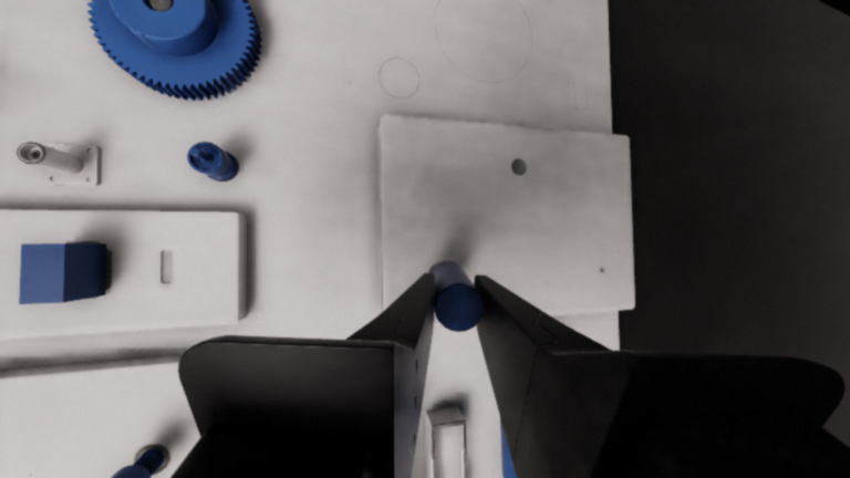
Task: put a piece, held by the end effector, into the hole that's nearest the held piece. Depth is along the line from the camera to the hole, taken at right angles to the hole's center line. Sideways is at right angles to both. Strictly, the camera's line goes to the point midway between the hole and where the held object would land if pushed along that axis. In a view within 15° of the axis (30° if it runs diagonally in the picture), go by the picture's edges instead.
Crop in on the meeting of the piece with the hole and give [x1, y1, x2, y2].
[400, 220, 530, 350]
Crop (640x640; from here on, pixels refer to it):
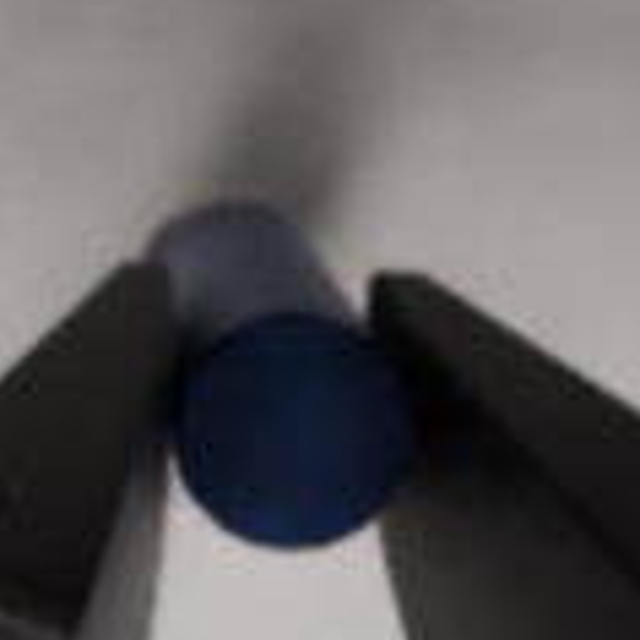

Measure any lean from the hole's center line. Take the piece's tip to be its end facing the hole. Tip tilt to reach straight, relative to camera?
10° toward the camera.

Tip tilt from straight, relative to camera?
10° away from the camera.

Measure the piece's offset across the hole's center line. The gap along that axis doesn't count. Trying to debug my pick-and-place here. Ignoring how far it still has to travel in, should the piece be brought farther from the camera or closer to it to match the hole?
Closer

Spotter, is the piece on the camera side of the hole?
No

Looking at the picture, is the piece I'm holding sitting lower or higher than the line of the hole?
higher

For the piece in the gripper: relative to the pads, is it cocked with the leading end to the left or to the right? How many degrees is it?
0°

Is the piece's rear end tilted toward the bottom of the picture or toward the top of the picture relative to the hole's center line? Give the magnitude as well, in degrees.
Down, 10°

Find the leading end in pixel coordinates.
[239, 278]

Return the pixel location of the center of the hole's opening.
[217, 282]

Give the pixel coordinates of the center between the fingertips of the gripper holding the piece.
[251, 328]

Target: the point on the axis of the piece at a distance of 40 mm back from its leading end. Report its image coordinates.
[283, 393]

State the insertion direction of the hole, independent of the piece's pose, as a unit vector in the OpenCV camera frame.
[-0.22, 0.03, 0.98]

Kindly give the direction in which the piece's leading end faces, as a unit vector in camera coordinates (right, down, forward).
[0.01, -0.07, 1.00]

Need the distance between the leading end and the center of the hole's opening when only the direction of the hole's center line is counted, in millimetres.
3 mm

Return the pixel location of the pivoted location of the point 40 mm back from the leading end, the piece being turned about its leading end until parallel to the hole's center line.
[403, 336]

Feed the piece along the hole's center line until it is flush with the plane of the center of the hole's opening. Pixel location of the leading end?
[231, 276]
